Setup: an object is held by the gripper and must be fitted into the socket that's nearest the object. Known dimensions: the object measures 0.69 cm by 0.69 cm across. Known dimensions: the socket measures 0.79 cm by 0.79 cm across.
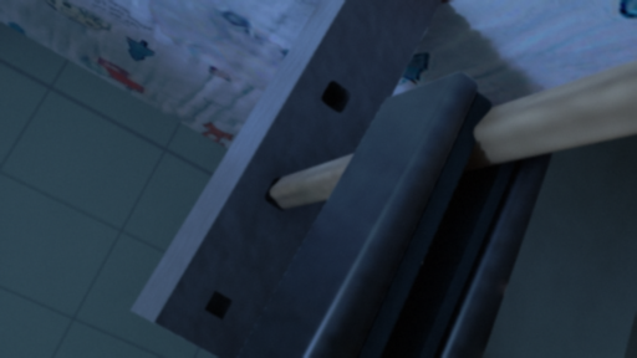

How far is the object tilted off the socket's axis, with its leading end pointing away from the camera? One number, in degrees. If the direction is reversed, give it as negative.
-1
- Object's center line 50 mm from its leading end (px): (374, 168)
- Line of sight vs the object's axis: 22°
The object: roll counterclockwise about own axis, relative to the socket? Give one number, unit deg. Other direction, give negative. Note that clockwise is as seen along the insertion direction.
-15
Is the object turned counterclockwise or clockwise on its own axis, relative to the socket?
Clockwise
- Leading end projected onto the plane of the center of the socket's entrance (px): (269, 197)
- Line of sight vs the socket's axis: 21°
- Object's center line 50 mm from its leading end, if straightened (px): (369, 165)
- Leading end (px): (281, 193)
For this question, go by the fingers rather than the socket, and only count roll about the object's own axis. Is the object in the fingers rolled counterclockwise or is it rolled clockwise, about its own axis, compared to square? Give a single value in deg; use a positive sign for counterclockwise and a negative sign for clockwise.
-19
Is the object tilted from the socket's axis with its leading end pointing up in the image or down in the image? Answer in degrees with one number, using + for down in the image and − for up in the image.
-1
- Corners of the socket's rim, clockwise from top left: (276, 175), (298, 190), (285, 213), (262, 199)
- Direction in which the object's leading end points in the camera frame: [-0.41, 0.12, 0.91]
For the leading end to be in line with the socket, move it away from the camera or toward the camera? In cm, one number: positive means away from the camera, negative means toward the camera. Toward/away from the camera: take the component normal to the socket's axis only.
+0.36
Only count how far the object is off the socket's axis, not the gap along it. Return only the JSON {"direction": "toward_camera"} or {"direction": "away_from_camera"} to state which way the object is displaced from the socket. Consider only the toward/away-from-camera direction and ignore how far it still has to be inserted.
{"direction": "toward_camera"}
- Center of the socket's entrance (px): (281, 194)
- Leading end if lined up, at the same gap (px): (294, 190)
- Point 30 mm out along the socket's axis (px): (323, 181)
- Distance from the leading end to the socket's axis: 0.36 cm
